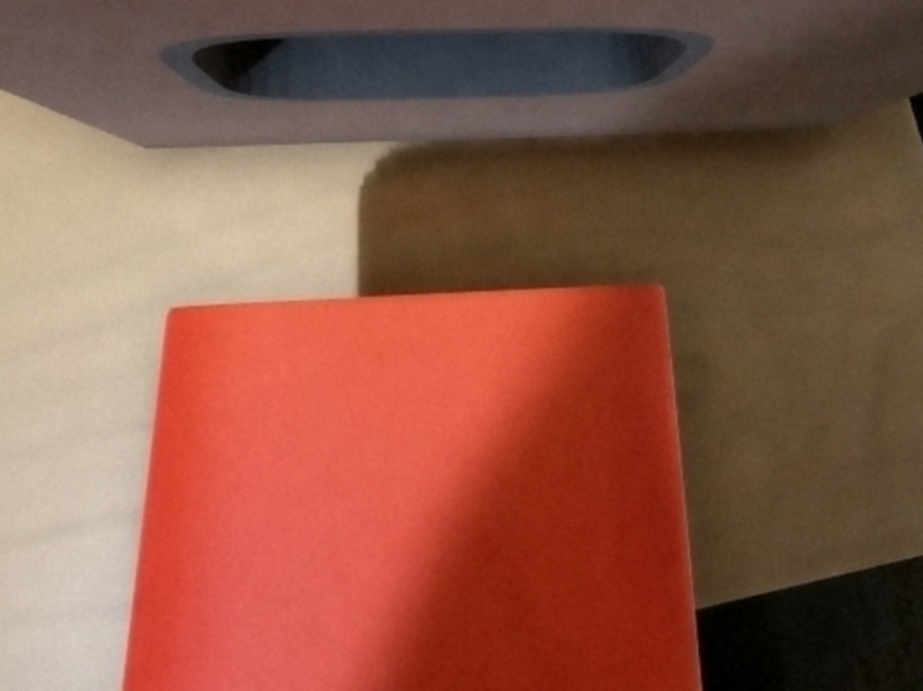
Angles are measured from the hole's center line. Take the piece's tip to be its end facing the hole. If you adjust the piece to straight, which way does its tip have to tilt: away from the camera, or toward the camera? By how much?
Toward the camera, 5 degrees
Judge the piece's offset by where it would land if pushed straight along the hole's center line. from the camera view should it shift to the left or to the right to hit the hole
to the right
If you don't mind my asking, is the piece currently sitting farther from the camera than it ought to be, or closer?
farther
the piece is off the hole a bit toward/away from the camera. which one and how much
away, 1.3 mm
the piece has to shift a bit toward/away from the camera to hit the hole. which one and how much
toward, 1.3 mm
